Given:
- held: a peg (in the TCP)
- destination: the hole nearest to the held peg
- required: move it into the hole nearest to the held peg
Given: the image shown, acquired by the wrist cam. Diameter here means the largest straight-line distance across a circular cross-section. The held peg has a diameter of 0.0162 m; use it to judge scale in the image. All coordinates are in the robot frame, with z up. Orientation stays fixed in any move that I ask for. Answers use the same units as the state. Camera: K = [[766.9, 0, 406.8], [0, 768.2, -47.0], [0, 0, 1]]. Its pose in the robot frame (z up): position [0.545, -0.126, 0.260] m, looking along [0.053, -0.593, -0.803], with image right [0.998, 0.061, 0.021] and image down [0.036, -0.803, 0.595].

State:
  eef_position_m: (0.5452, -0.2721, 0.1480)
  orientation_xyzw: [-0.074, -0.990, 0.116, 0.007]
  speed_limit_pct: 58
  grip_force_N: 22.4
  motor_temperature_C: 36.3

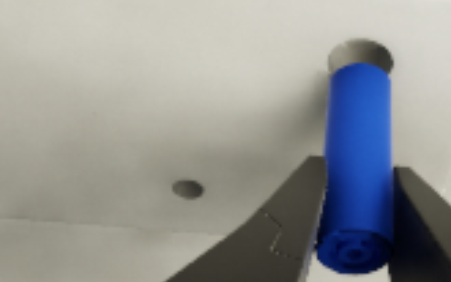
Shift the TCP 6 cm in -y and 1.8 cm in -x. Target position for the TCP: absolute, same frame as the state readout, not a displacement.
(0.5272, -0.3321, 0.1480)
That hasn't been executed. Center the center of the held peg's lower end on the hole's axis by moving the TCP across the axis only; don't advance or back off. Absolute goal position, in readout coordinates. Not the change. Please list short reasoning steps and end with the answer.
Now at (0.5452, -0.2721, 0.1480)
Move by (-0.0002, 0.0057, 0.0000)
x: 0.5452 - 0.0002 = 0.5450
y: -0.2721 + 0.0057 = -0.2664
z: 0.1480 + 0.0000 = 0.1480
=> (0.5450, -0.2664, 0.1480)
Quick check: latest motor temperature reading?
36.3 C
